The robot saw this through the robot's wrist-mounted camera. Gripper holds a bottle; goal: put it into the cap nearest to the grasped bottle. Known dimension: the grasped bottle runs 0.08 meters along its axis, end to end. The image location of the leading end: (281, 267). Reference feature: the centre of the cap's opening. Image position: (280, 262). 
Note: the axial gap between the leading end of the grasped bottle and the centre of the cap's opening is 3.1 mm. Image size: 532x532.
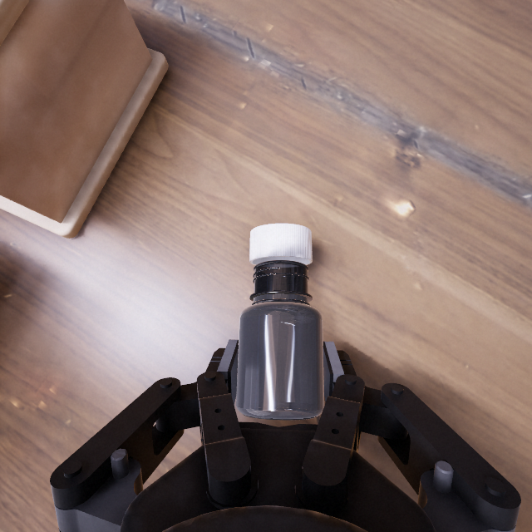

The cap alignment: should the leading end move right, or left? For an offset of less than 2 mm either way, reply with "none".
none
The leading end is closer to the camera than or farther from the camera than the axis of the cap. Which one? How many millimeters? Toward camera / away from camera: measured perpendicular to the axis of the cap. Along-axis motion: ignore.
Unclear from this view: somewhere between 4.0 mm closer and 9.0 mm farther. I'd look again from closer, or from another side.
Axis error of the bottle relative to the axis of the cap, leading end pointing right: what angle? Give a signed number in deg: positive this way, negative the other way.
0.5
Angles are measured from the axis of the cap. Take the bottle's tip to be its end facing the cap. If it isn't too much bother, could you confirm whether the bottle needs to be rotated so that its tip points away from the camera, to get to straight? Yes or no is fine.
No
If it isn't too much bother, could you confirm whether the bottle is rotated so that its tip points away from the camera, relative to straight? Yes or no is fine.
Yes
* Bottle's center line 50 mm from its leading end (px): (280, 355)
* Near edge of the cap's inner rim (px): (280, 256)
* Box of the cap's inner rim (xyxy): [252, 256, 309, 267]
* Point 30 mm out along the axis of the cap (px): (281, 313)
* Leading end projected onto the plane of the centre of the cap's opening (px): (281, 262)
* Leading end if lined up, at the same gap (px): (280, 267)
